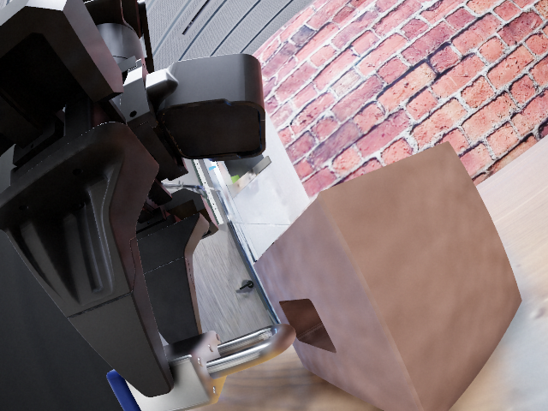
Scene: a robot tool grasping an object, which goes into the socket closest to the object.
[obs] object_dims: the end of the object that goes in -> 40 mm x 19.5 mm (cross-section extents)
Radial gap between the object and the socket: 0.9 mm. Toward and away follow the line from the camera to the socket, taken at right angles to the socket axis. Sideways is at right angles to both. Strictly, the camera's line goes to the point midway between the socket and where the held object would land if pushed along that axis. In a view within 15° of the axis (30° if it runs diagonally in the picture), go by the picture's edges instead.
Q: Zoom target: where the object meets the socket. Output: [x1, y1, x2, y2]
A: [90, 101, 400, 411]
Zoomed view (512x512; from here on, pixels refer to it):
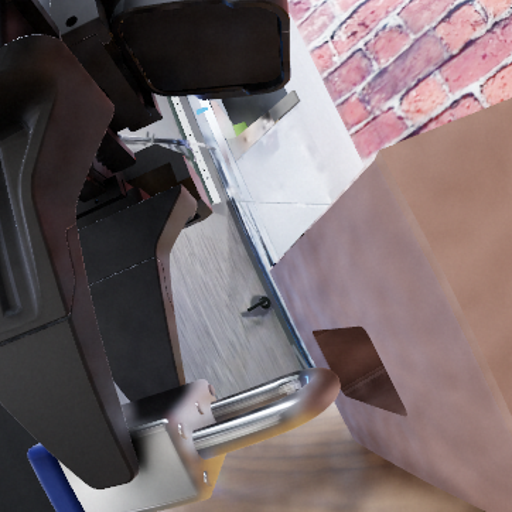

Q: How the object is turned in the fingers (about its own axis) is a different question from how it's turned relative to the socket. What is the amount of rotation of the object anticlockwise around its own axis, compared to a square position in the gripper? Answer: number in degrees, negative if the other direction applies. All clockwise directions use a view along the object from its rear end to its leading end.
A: -4

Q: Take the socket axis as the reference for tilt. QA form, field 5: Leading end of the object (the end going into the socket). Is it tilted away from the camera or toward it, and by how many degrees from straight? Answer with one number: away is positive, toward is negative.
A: -12°

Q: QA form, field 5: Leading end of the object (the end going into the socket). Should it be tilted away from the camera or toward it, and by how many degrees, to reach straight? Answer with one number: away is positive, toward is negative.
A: 12°

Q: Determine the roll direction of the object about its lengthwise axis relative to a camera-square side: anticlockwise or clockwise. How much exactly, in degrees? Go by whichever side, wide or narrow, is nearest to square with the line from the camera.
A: 15° clockwise
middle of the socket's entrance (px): (351, 367)
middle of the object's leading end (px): (338, 378)
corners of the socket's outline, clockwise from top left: (311, 330), (363, 325), (410, 418), (343, 395)
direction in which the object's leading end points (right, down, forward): [0.92, -0.38, 0.14]
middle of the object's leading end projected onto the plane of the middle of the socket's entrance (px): (353, 370)
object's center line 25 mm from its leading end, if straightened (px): (241, 426)
